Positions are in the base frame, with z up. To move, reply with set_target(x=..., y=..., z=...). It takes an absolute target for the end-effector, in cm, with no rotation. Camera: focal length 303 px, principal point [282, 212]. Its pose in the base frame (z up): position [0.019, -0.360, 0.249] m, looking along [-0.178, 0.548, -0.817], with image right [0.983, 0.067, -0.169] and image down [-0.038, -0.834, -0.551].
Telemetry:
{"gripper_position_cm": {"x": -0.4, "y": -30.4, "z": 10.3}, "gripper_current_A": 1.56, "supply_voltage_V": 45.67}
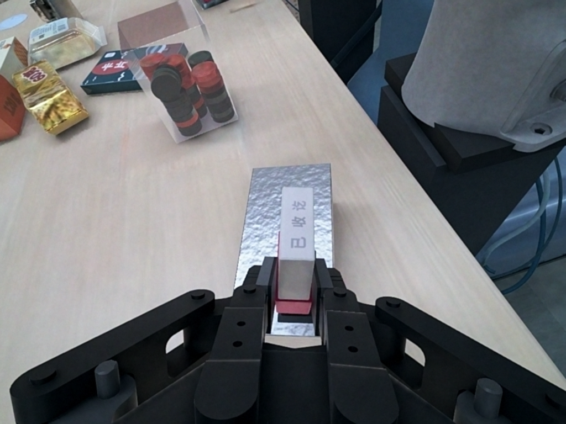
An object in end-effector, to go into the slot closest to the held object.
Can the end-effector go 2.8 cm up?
set_target(x=-0.4, y=-30.4, z=13.1)

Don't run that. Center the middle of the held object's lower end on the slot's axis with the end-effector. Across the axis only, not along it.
set_target(x=-0.4, y=-29.9, z=10.3)
